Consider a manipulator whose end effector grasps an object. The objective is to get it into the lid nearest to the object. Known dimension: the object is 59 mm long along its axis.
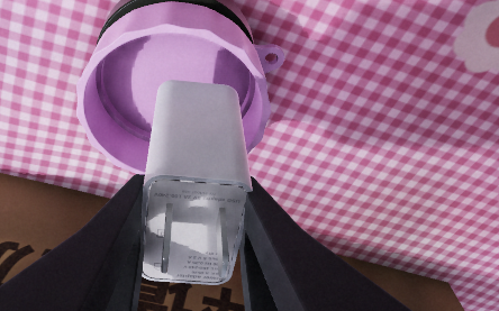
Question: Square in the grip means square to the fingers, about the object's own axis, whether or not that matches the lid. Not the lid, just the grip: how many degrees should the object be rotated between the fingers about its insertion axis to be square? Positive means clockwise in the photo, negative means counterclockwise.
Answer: -6°
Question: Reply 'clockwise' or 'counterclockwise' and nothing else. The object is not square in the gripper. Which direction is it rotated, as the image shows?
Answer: clockwise
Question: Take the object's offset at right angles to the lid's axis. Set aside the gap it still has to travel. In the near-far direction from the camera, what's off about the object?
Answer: It's too far from the camera.
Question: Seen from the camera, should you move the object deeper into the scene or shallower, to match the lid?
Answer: Shallower
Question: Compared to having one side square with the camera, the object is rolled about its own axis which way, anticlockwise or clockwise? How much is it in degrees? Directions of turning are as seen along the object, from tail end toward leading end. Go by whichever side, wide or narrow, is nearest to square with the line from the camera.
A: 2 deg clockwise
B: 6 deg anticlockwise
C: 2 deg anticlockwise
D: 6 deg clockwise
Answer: D
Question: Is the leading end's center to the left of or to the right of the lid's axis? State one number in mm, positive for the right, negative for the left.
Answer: 7.1
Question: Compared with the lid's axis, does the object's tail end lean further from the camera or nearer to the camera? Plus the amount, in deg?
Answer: 1 deg nearer
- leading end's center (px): [192, 130]
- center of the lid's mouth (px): [173, 113]
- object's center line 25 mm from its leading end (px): [192, 183]
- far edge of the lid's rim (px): [170, 177]
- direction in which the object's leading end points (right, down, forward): [0.00, -0.54, 0.84]
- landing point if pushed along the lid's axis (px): [193, 116]
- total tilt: 1 deg
